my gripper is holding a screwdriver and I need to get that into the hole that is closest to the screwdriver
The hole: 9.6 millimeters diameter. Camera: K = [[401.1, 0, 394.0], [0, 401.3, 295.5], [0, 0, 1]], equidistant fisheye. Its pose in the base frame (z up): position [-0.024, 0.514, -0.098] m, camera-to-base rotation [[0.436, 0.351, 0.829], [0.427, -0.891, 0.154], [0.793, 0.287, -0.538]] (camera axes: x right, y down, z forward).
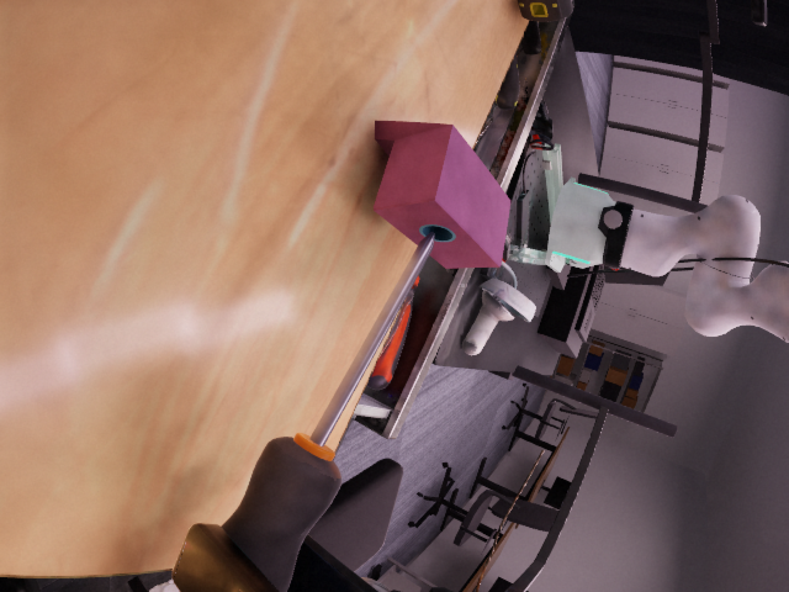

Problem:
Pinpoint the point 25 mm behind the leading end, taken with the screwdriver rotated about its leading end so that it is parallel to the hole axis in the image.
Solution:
(414, 311)
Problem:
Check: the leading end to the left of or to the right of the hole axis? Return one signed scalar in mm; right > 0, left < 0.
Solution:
-1.3
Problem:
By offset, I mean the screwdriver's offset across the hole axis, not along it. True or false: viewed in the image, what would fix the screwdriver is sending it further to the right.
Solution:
True
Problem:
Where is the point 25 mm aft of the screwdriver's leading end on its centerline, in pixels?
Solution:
(393, 302)
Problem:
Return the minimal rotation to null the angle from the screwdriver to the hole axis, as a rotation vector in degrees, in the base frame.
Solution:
[-12, 2, 8]
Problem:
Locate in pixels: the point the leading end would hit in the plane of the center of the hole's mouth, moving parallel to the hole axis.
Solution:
(434, 228)
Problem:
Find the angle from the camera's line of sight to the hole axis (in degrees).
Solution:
64
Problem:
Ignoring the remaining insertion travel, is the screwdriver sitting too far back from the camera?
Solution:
No.
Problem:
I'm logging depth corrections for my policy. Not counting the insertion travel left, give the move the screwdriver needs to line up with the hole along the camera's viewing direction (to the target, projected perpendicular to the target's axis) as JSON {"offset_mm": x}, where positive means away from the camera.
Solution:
{"offset_mm": 2.7}
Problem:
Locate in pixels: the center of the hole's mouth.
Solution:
(437, 233)
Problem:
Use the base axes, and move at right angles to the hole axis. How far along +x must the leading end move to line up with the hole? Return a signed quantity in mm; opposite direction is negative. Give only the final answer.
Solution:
+3.0
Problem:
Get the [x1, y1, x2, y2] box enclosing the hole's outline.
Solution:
[422, 226, 452, 240]
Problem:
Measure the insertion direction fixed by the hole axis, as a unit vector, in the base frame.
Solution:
[0.00, 0.98, -0.22]
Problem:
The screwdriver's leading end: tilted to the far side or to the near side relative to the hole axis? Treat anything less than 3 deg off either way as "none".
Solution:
none
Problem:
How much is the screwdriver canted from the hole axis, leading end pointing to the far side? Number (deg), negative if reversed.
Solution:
+1
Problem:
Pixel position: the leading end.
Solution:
(433, 233)
